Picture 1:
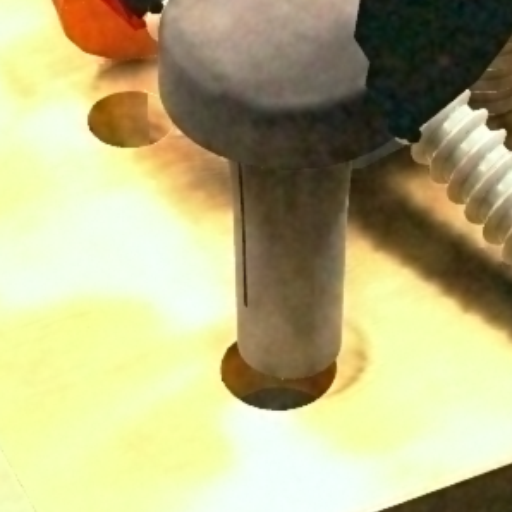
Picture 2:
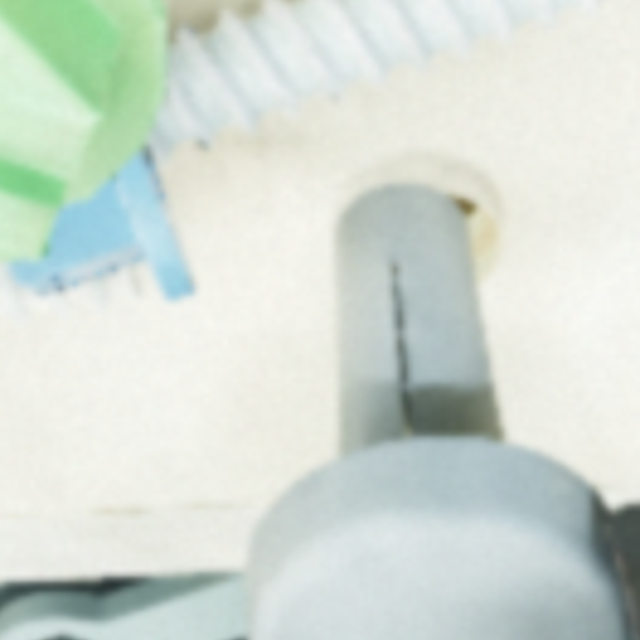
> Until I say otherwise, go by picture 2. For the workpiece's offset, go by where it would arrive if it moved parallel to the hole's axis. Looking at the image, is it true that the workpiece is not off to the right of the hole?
Yes

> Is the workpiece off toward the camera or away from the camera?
toward the camera

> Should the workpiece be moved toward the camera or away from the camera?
away from the camera
